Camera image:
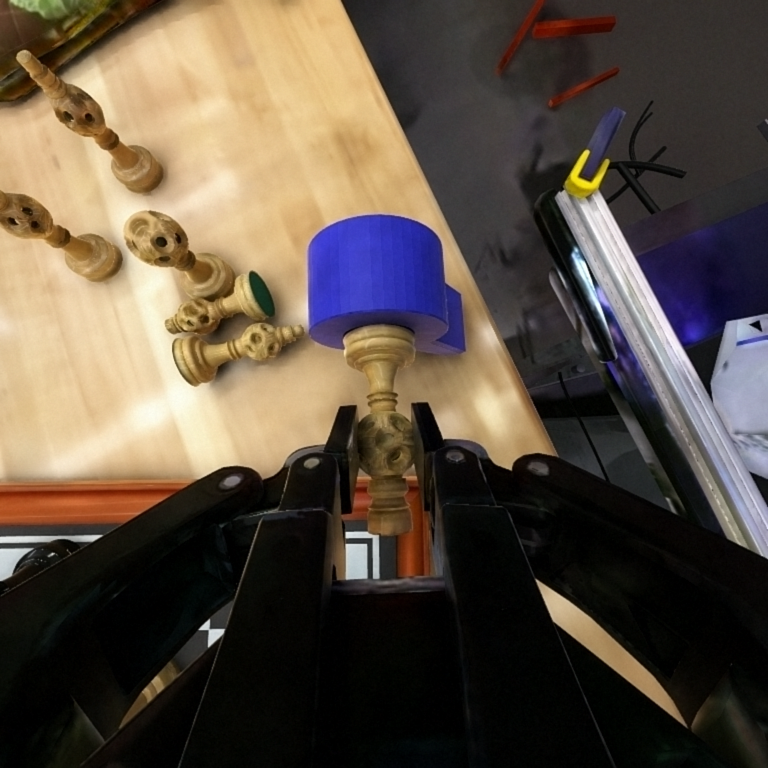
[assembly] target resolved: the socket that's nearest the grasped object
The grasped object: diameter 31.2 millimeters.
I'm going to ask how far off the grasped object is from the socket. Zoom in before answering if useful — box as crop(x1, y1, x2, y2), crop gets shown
crop(150, 300, 530, 680)
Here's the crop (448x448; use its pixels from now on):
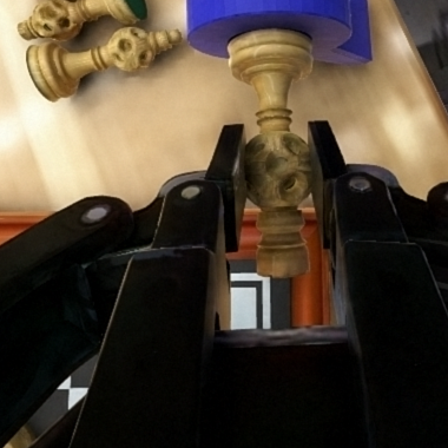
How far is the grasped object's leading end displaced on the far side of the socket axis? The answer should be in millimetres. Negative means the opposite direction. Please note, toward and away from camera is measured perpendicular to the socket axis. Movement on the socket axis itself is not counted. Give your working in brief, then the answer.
Leading end at [270, 48], socket at [270, 42]
Gap along the axis ≈ 3.7 mm
Pushed straight in, it lands at [269, 38]
Its miss has a component of 3.2 px closer to the camera
Scale that way ≈ 0.77 px/mm
Offset = 3.2 / 0.77 = 4.2 mm
Answer: -4.2
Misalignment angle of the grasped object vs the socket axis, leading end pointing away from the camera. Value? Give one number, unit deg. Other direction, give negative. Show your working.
If it were straight, the grasped object would be seen about 75° from end-on
It's seen about 66° from end-on
Its tail end leans 75 - 66 = 9° closer to the camera, so its leading end points farther from the camera
Answer: 9
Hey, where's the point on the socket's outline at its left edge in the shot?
[227, 43]
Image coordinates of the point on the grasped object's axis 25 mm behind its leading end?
[273, 114]
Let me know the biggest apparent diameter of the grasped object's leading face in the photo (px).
85
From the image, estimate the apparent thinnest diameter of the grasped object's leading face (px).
35
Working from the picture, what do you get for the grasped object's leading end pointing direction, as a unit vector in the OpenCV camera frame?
[-0.05, -0.96, 0.28]
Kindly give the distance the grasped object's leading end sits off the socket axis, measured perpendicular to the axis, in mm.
4.2
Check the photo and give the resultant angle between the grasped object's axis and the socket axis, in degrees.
9
